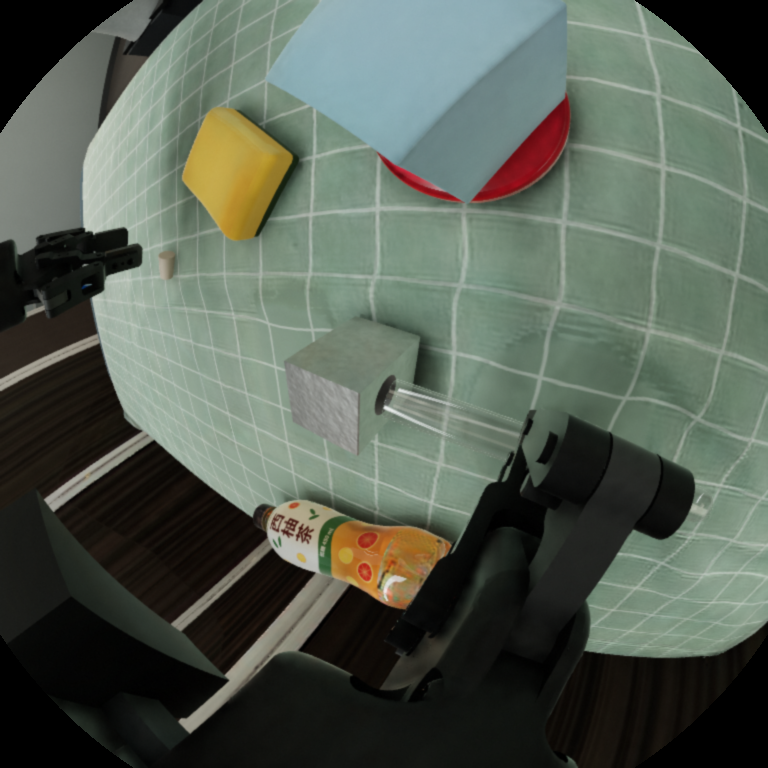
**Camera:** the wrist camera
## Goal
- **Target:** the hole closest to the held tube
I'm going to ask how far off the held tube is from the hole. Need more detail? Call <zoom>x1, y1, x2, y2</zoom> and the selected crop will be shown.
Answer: <zoom>320, 320, 540, 540</zoom>
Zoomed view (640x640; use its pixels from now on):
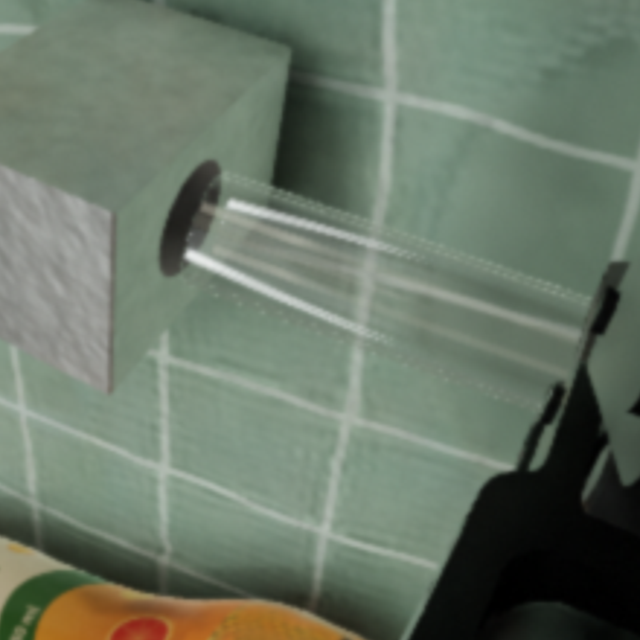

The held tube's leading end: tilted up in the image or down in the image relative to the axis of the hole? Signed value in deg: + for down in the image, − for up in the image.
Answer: 2

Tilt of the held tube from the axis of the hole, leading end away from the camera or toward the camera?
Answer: toward

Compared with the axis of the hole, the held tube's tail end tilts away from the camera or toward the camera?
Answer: away

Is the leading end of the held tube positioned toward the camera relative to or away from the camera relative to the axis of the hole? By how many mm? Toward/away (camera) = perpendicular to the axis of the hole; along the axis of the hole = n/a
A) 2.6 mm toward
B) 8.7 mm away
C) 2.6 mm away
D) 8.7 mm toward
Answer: C
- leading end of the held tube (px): (205, 227)
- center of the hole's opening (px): (191, 219)
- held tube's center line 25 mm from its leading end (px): (346, 278)
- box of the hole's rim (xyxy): [159, 159, 221, 277]
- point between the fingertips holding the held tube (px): (627, 382)
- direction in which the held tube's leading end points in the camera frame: [-0.91, -0.32, 0.27]
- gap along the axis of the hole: 2.0 mm
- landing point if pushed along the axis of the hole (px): (195, 223)
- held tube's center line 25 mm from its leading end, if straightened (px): (342, 283)
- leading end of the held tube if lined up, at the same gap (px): (201, 223)
